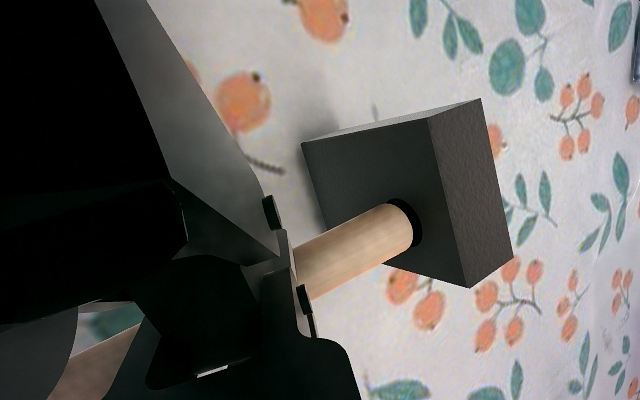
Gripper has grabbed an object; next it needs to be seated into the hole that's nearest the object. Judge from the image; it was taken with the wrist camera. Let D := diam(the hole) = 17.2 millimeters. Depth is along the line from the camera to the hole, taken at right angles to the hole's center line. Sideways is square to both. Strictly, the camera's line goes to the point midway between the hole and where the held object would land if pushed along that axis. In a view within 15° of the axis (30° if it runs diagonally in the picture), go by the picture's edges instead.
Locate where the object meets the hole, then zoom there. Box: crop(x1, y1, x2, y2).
crop(290, 160, 490, 360)
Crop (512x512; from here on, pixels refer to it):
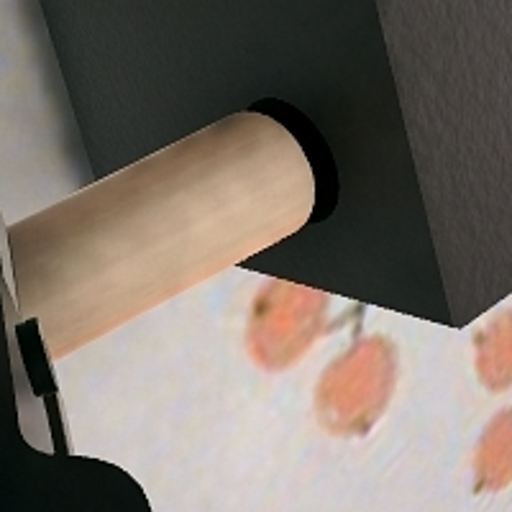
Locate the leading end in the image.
(287, 159)
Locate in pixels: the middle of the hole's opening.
(287, 161)
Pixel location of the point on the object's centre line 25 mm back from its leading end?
(118, 247)
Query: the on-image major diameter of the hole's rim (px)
137 px
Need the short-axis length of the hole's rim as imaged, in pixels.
81 px
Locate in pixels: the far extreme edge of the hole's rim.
(253, 179)
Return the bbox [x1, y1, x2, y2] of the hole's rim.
[240, 97, 338, 223]
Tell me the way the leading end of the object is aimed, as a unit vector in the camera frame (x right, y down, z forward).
[0.85, -0.37, 0.38]
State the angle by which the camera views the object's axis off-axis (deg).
58°
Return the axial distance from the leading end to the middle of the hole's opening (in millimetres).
2 mm
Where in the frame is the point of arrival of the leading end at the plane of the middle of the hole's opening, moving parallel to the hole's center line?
(300, 153)
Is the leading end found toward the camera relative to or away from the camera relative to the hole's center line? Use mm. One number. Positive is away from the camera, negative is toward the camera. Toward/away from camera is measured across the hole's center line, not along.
-3
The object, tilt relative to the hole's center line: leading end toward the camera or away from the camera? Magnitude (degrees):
Toward, 4°
